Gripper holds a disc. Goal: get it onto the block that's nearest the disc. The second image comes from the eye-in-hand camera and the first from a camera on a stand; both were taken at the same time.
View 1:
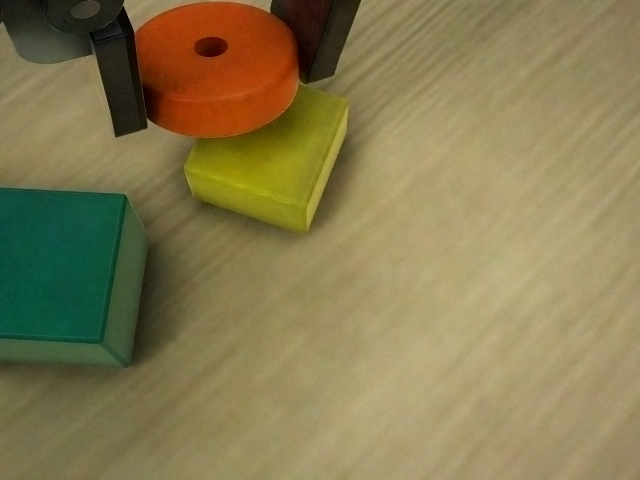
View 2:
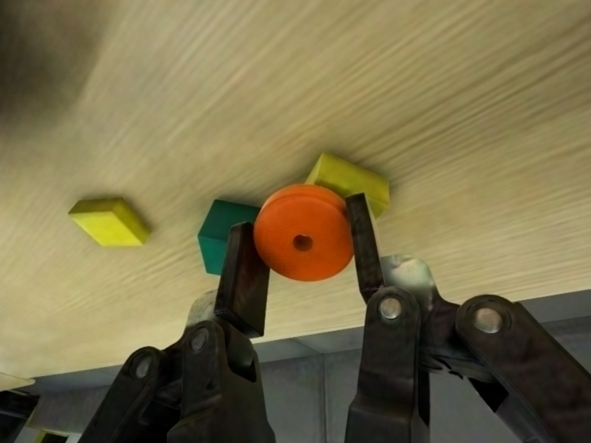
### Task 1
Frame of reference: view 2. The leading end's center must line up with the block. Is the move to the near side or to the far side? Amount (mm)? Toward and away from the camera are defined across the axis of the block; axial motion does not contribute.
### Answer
4.9 mm to the far side
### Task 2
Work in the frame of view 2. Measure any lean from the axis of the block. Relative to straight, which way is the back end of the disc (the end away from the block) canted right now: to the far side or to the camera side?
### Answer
Camera side
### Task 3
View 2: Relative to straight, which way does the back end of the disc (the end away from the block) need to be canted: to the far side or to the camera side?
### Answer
Far side
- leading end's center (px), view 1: (216, 85)
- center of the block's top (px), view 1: (267, 132)
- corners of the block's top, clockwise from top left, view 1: (232, 61), (350, 97), (305, 209), (180, 168)
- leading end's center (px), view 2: (306, 227)
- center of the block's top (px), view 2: (336, 216)
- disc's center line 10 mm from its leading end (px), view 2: (303, 242)
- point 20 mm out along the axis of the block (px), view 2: (331, 255)
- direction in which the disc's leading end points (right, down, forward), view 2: [0.14, -0.50, 0.86]
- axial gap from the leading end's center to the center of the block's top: 12.4 mm
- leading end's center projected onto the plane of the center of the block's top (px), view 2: (311, 204)
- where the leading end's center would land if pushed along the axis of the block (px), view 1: (222, 114)
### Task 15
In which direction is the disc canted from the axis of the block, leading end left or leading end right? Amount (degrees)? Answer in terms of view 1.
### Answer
4 degrees left
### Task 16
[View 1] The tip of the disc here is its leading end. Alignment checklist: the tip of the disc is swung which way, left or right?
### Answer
left
